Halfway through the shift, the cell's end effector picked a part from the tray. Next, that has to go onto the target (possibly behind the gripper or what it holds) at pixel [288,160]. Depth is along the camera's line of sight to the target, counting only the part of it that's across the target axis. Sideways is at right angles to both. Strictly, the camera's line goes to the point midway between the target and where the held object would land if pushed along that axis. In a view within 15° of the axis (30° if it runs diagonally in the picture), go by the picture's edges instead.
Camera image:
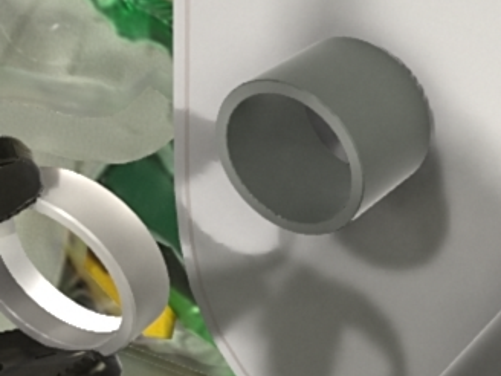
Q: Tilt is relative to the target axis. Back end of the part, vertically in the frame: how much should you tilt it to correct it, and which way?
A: 4°, up
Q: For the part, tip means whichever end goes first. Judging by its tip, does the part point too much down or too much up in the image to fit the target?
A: up
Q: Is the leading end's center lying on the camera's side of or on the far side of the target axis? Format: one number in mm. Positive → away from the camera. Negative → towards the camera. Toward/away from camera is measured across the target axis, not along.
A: 11
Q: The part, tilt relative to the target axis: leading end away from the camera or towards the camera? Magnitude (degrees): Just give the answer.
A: towards, 2°
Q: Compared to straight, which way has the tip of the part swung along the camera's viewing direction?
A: Toward the camera
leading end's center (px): (86, 250)
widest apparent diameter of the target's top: 177 px
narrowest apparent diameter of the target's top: 124 px
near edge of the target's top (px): (343, 125)
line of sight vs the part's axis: 52°
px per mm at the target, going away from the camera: 4.8
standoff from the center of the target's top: 32 mm
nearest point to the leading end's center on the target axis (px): (155, 248)
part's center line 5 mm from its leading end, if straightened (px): (60, 266)
